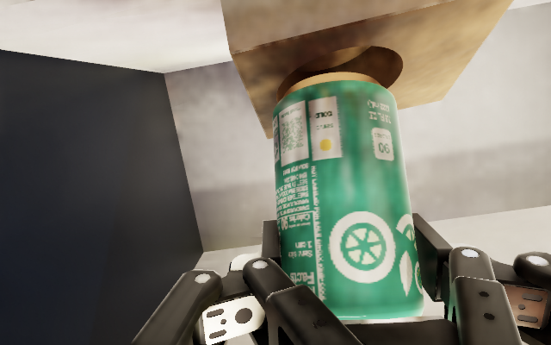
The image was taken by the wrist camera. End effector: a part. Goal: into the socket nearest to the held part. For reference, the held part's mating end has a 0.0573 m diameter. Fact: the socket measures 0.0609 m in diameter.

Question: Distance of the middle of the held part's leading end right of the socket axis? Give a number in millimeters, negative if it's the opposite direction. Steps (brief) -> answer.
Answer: Leading end at [331, 96], socket at [338, 85]
Gap along the axis ≈ 4.6 mm
Pushed straight in, it lands at [329, 88]
Its miss has a component of 9.6 px left
Scale that way ≈ 2.12 px/mm
Offset = 9.6 / 2.12 = 4.5 mm
Answer: -4.5
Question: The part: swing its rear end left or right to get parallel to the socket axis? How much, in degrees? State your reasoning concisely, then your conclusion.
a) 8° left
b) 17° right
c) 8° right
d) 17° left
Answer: Leading end at [331, 96]
50 mm back along its center line: [340, 199]
If it were straight, that would be at [356, 197]
The difference has a component of 16.5 px left
At about 2.29 px/mm, that's 16.5 / 2.29 = 7.2 mm
Its rear end leans asin(7.2 / 50) = 8° that way, so its leading end points right
Answer: c
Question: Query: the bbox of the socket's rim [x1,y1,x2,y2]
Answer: [276, 46, 403, 115]
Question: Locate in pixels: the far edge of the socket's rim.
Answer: [344, 110]
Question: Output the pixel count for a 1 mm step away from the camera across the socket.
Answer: 0.9
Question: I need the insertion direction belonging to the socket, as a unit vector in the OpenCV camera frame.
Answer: [-0.18, -0.94, 0.27]
